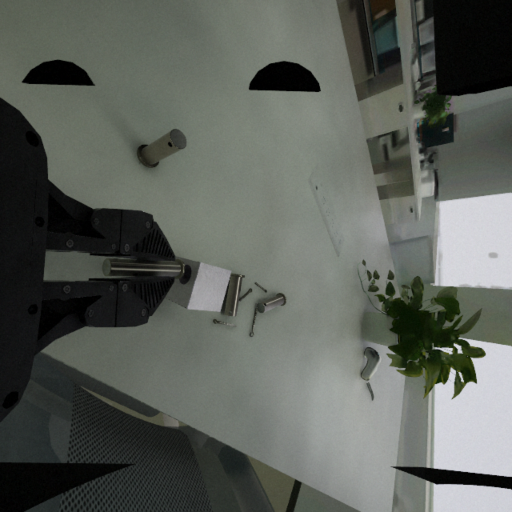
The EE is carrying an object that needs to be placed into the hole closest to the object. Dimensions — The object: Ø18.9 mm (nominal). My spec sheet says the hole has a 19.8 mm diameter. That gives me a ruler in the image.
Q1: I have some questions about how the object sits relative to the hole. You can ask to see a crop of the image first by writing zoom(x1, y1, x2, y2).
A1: zoom(90, 210, 220, 340)
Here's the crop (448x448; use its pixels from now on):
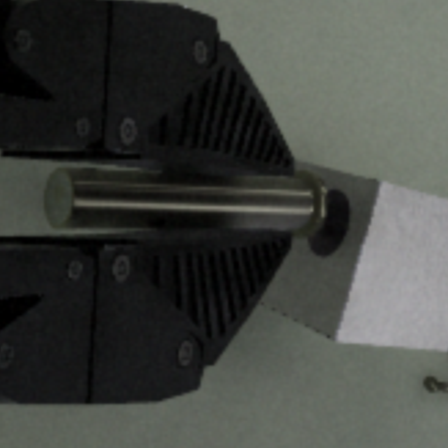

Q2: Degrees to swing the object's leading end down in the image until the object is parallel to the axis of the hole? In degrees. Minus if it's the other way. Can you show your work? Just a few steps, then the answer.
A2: Leading end at (306, 204)
50 mm back along its center line: (122, 199)
If it were straight, that would be at (119, 161)
The difference has a component of 37.0 px down in the image
At about 4.46 px/mm, that's 37.0 / 4.46 = 8.3 mm
Its tail end leans asin(8.3 / 50) = 10° that way, so its leading end points up in the image
=> 10

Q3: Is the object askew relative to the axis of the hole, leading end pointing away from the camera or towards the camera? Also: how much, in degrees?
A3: away, 6°
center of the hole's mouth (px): (328, 222)
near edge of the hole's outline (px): (348, 227)
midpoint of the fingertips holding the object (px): (237, 202)
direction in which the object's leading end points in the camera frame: [0.56, 0.06, 0.82]
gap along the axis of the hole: 10.4 mm
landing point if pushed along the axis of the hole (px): (338, 211)
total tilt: 11°
